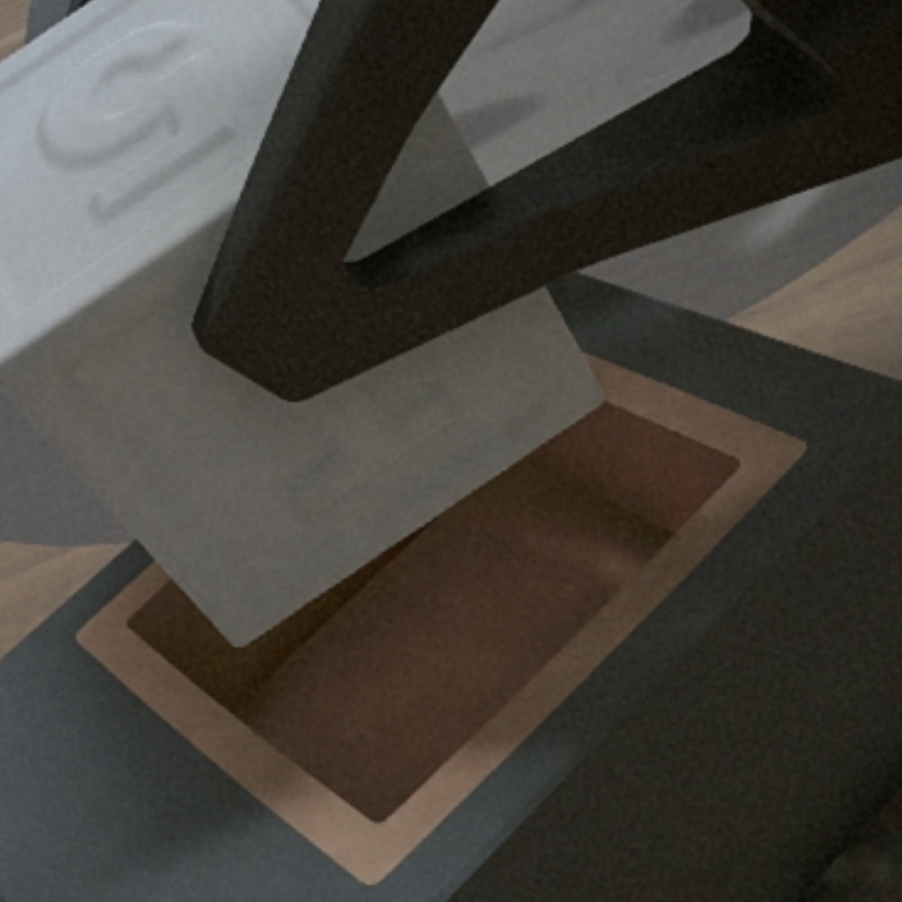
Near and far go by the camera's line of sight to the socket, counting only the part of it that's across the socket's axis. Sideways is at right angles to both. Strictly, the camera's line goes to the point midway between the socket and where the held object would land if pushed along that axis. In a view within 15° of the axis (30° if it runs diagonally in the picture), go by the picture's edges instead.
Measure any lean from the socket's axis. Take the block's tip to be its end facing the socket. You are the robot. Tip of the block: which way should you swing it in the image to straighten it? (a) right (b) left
b
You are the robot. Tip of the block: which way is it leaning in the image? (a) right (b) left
a
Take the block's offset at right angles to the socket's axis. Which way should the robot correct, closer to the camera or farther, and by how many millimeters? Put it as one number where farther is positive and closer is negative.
-20 mm
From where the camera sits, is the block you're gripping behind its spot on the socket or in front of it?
Behind
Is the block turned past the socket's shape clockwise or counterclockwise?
clockwise
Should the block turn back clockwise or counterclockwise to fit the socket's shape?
counterclockwise
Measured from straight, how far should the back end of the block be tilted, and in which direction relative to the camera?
8°, away from the camera
